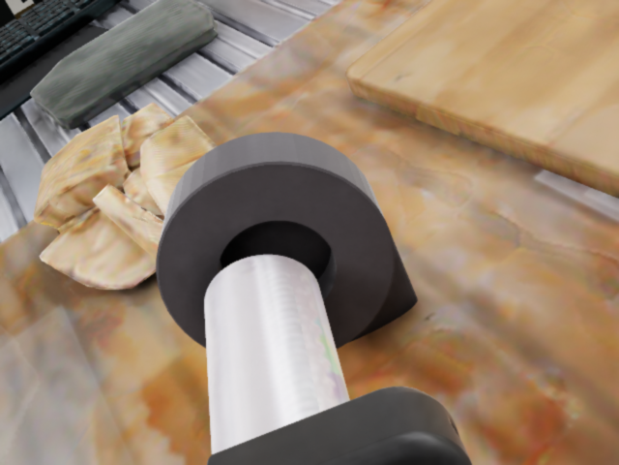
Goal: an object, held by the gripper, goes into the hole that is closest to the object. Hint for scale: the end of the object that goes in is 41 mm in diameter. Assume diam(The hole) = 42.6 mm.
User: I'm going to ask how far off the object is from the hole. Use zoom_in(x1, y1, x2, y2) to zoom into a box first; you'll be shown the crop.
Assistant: zoom_in(130, 120, 450, 440)
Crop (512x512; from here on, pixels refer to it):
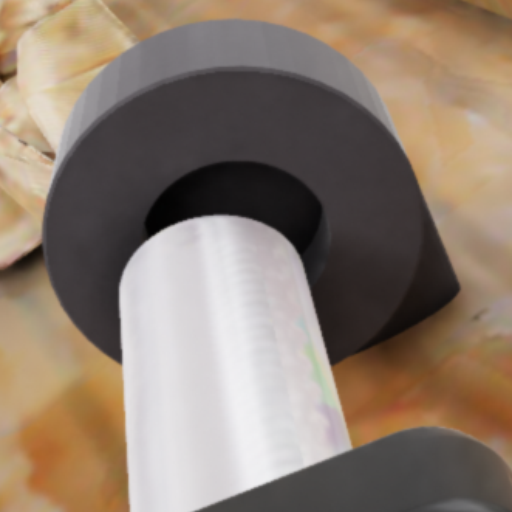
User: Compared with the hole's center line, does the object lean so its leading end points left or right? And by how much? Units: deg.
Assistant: 3.9 deg left
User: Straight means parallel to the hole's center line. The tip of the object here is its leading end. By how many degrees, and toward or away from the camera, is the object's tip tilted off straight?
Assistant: 8.0 degrees, toward the camera.
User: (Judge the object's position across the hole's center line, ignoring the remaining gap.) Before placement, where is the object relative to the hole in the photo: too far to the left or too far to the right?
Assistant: It's too far to the left.
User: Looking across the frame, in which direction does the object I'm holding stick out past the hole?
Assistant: To the left.
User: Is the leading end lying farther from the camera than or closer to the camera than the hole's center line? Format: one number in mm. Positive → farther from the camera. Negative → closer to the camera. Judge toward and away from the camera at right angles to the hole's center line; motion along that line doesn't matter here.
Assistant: 5.9
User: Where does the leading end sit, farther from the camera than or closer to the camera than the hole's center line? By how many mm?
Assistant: 5.9 mm farther
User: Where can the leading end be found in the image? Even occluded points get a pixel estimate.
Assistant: (212, 285)
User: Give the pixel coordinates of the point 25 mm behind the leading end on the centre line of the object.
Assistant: (225, 368)
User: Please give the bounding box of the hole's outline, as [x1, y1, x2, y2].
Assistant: [140, 160, 330, 322]
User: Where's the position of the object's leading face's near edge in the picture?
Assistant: (207, 212)
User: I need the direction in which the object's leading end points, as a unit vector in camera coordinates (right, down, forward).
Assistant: [-0.16, -0.59, 0.79]
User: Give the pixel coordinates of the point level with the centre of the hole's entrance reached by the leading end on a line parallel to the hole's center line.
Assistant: (211, 269)
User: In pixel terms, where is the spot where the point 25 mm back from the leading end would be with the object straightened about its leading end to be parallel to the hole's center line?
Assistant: (216, 356)
